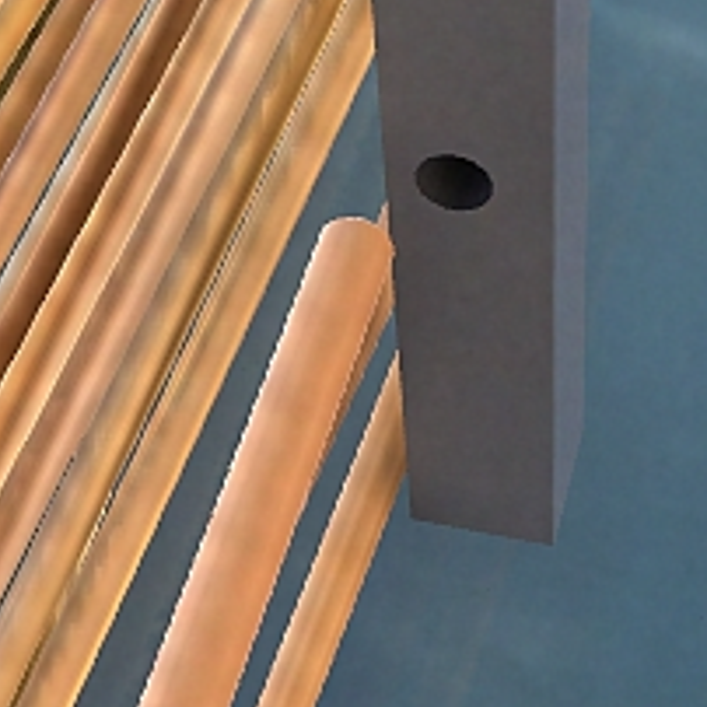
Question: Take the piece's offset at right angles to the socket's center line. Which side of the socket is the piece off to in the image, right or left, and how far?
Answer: Left, 6.9 mm

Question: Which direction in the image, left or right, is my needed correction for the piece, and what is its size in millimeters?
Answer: Right, 6.9 mm

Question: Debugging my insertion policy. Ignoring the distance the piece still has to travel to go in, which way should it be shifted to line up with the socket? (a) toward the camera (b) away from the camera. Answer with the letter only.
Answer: b

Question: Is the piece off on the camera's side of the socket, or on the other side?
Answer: the camera's side
